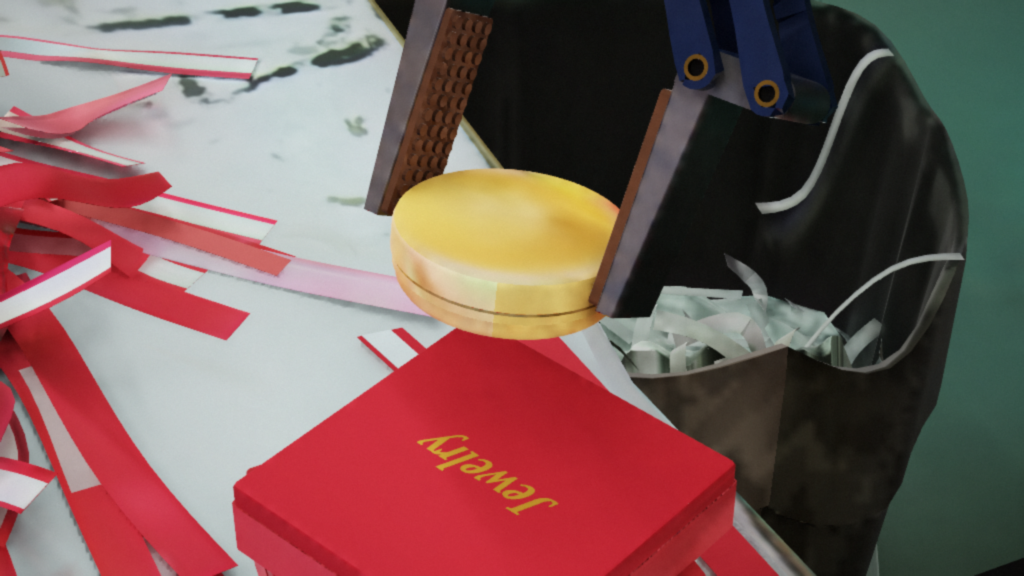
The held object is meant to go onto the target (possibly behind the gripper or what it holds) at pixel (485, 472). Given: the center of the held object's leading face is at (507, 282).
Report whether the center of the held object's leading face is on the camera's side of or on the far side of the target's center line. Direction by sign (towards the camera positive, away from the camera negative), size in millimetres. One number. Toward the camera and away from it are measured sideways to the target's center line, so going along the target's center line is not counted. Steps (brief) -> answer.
Leading end at (507, 282), target at (485, 472)
Gap along the axis ≈ 37.7 mm
Pushed straight on, it lands at (507, 396)
Its miss has a component of 75.8 px away from the camera
Scale that way ≈ 2.65 px/mm
Offset = 75.8 / 2.65 = 28.6 mm
=> -28.6
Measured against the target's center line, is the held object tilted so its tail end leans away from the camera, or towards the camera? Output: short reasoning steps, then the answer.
If it were straight, the held object would be seen about 52° from end-on
It's seen about 60° from end-on
Its tail end leans 60 - 52 = 8° away from the camera, so its leading end points towards the camera
=> away
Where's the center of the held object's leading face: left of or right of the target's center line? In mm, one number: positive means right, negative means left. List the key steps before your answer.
Leading end at (507, 282), target at (485, 472)
Gap along the axis ≈ 37.7 mm
Pushed straight on, it lands at (507, 396)
Its miss has a component of 22.3 px right
Scale that way ≈ 3.93 px/mm
Offset = 22.3 / 3.93 = 5.7 mm
=> +5.7
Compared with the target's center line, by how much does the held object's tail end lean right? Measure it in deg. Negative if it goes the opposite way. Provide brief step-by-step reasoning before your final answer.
Leading end at (507, 282)
10 mm back along its center line: (511, 247)
If it were straight, that would be at (507, 250)
The difference has a component of 4.2 px right
At about 4.07 px/mm, that's 4.2 / 4.07 = 1.0 mm
Its tail end leans asin(1.0 / 10) = 6° that way, so its leading end points left
=> +6
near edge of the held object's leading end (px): (510, 341)
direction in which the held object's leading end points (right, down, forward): [-0.10, 0.86, 0.50]
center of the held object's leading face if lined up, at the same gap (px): (484, 356)
